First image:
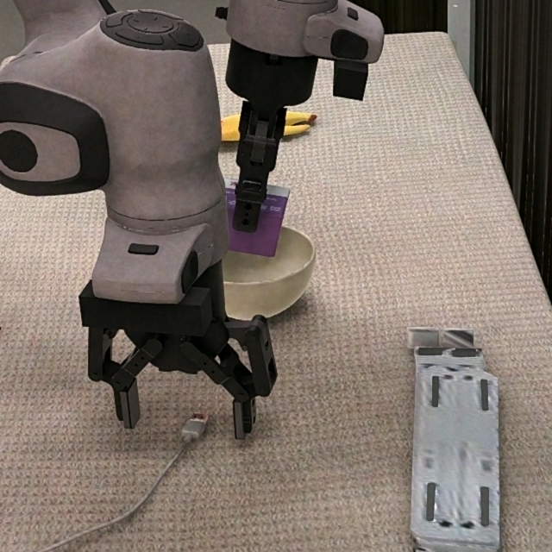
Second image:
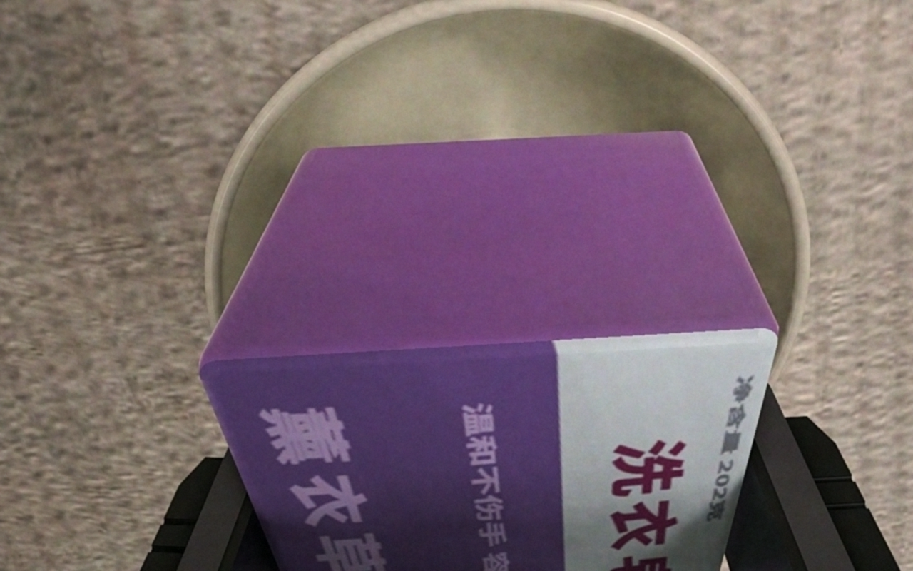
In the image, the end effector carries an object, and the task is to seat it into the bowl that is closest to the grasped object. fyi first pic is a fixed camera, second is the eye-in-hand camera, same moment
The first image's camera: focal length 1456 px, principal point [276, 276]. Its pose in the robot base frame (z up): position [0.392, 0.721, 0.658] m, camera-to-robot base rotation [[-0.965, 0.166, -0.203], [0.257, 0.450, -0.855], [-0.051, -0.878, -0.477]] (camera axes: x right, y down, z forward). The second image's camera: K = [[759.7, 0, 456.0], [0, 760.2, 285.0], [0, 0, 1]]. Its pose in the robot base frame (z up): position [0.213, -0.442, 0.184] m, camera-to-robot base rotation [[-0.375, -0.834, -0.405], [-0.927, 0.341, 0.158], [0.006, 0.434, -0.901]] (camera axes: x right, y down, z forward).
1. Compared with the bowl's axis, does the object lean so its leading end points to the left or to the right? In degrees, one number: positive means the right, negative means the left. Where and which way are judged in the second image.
-0.4

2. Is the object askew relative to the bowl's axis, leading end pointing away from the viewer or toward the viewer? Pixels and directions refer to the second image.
toward

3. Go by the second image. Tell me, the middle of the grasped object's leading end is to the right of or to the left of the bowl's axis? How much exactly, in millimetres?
0 mm

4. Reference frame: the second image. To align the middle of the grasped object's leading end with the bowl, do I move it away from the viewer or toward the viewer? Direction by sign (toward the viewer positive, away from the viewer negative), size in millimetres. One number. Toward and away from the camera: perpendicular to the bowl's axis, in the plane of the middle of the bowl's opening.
-8

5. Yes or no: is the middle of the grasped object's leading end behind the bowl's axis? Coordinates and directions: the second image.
no
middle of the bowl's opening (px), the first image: [249, 251]
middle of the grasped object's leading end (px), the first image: [239, 238]
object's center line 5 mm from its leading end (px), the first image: [240, 233]
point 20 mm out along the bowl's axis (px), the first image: [247, 232]
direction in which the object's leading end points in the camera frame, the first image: [-0.16, 0.87, 0.46]
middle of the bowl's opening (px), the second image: [507, 311]
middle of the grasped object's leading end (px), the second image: [504, 309]
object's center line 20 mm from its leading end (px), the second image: [516, 390]
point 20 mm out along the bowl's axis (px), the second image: [514, 364]
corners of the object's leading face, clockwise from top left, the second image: [301, 146], [690, 110], [652, 428], [370, 453]
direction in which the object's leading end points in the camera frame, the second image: [-0.04, -0.61, 0.79]
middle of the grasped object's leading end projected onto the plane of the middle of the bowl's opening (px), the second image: [499, 275]
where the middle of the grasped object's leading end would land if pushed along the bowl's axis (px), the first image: [240, 252]

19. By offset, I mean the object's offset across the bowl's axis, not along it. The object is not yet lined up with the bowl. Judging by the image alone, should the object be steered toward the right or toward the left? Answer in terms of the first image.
Toward the right

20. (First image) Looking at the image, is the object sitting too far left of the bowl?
Yes
